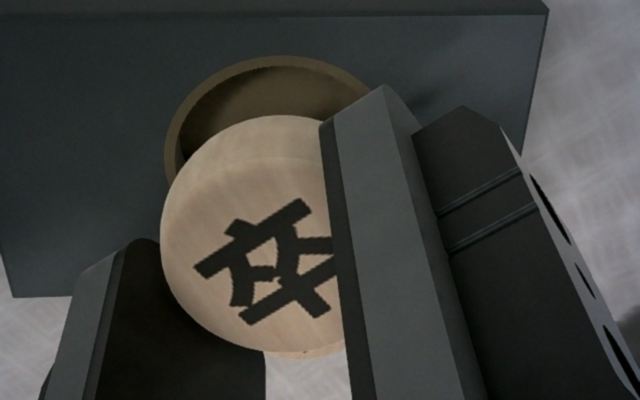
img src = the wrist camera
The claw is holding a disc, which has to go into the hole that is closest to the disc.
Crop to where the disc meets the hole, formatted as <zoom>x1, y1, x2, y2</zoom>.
<zoom>70, 10, 440, 380</zoom>
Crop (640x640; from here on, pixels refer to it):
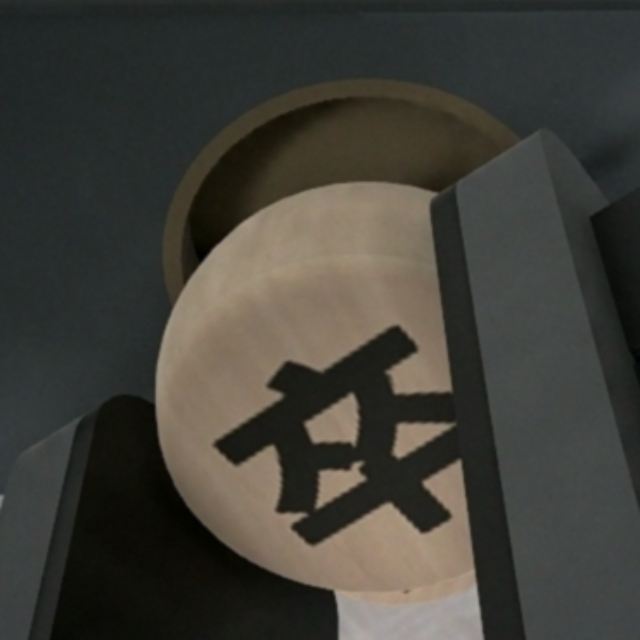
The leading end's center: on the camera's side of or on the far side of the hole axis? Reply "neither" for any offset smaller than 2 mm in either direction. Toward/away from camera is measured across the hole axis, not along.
neither
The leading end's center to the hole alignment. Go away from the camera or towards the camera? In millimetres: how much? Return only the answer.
1 mm away
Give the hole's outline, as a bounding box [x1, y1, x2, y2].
[180, 96, 547, 410]
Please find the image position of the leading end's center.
x=374, y=343
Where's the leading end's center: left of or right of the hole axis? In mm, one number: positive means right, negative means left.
0
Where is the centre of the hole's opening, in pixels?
x=366, y=265
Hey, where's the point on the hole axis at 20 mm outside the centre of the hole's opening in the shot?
x=377, y=451
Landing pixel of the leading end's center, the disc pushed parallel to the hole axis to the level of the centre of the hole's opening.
x=369, y=254
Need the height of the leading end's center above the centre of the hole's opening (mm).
11
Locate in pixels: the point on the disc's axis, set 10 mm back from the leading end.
x=364, y=440
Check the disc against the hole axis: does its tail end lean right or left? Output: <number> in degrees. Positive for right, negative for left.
-5
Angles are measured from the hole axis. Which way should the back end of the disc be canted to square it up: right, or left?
It should be canted right.
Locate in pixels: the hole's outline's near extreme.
x=356, y=96
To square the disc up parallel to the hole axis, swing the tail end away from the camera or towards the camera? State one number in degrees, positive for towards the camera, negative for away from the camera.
-2
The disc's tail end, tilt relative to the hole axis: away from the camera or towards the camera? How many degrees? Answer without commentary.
2° towards
